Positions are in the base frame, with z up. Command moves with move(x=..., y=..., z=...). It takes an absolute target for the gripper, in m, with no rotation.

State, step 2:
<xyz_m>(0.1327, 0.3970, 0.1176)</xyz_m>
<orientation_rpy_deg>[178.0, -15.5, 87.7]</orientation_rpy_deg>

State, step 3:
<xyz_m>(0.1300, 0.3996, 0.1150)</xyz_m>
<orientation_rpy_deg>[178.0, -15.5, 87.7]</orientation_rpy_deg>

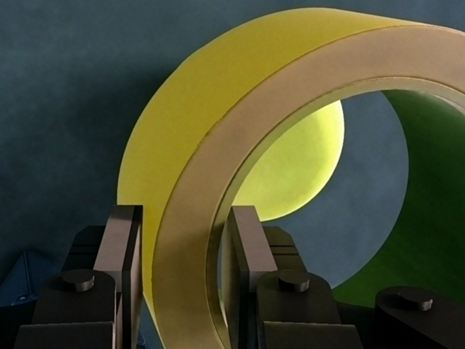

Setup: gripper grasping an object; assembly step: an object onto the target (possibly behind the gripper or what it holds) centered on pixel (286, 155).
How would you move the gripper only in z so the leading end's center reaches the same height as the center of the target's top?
move(x=0.1300, y=0.3996, z=0.1051)
